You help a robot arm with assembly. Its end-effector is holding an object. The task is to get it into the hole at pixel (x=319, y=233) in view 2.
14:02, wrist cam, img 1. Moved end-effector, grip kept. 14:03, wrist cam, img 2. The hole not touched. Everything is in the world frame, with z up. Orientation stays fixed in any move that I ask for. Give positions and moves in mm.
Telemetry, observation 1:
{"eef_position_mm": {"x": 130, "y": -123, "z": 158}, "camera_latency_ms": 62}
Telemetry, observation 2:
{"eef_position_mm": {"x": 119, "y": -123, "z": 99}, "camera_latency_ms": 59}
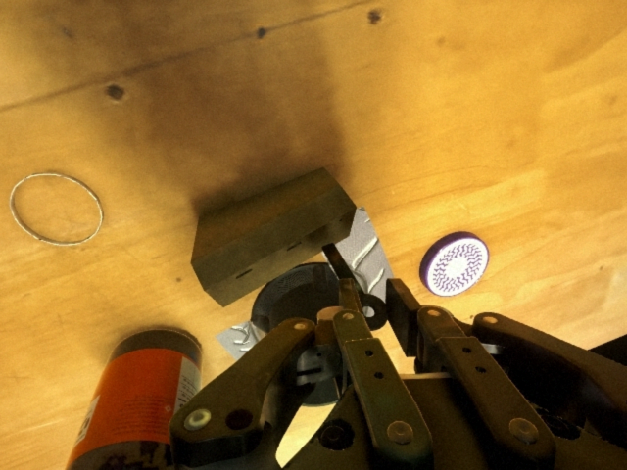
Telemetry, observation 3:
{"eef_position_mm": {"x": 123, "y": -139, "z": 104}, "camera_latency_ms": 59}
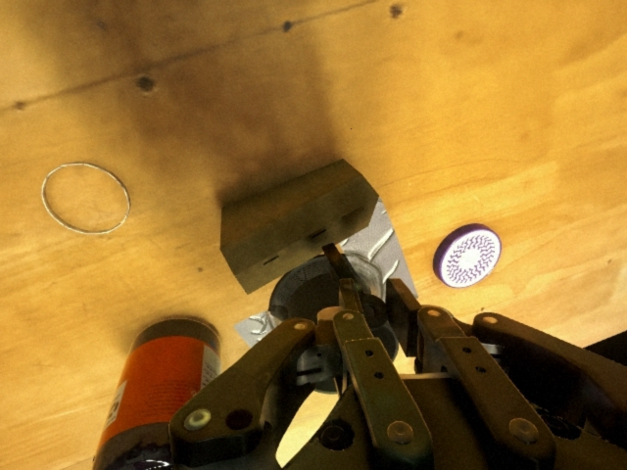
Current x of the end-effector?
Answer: 123
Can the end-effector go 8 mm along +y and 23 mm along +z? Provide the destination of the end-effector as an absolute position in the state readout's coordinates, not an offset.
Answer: {"x": 123, "y": -131, "z": 127}
